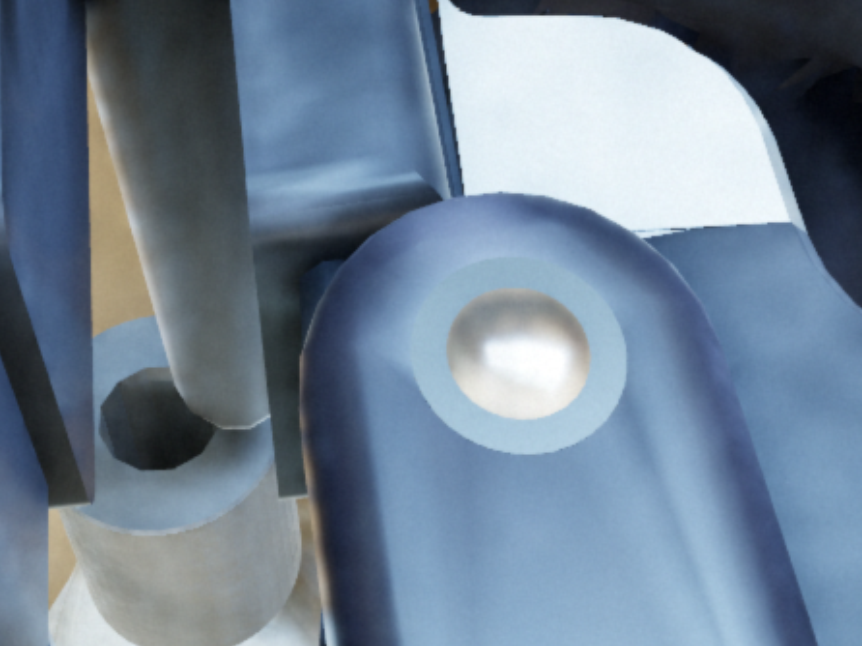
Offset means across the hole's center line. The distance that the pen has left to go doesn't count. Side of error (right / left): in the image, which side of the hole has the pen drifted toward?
Right
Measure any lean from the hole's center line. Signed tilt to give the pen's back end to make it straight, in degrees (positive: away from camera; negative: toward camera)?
+11°
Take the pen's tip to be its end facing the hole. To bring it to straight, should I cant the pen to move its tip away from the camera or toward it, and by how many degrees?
Tip toward the camera, 11°
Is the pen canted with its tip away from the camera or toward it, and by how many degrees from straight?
Tip away from the camera, 11°
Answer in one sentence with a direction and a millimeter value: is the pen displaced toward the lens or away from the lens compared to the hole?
It is displaced 3.1 mm toward the lens.
